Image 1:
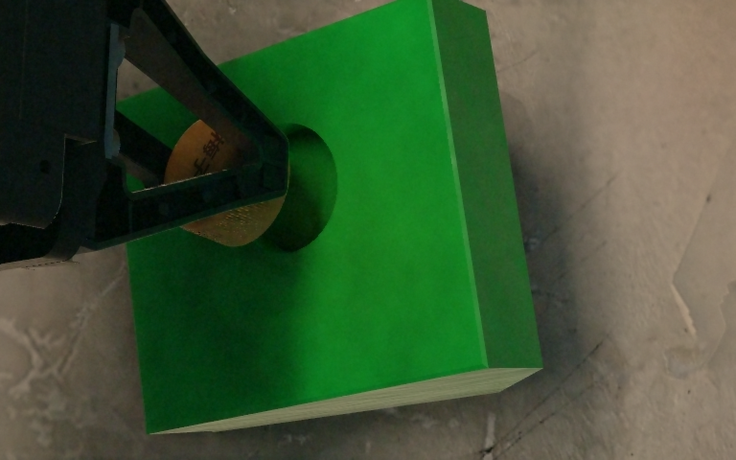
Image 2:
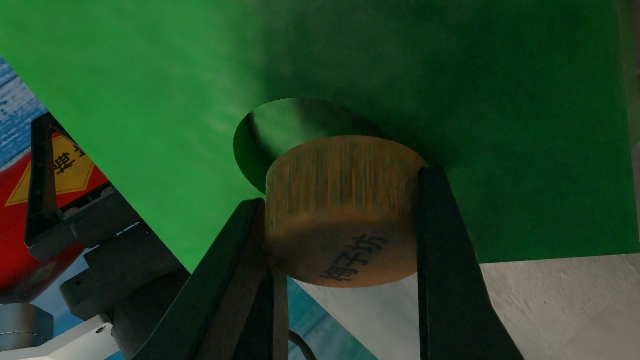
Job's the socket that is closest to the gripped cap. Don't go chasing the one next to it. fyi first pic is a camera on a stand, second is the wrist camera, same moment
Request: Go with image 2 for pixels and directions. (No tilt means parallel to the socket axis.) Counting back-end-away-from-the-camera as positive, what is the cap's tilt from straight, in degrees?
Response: 8 degrees

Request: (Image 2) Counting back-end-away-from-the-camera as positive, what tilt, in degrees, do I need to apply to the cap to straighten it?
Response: -8 degrees

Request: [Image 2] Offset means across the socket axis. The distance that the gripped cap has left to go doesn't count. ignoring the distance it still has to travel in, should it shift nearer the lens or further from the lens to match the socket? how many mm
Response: further from the lens, 2.8 mm

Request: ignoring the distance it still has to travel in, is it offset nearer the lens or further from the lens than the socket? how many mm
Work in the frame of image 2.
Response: nearer the lens, 2.8 mm

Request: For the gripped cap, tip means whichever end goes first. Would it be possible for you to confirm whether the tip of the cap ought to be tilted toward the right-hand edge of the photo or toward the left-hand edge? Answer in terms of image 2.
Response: It ought to be tilted toward the right-hand edge.
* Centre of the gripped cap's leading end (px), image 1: (246, 188)
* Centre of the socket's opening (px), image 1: (284, 188)
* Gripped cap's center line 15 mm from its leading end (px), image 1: (201, 169)
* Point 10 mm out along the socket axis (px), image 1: (259, 183)
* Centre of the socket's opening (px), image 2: (314, 162)
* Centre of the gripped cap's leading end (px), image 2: (348, 182)
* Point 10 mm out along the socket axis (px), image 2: (303, 201)
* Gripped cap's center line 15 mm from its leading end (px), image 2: (350, 256)
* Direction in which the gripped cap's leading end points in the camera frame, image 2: [0.00, -0.85, 0.52]
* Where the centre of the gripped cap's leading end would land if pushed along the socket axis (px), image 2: (353, 161)
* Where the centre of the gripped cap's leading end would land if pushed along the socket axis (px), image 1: (259, 190)
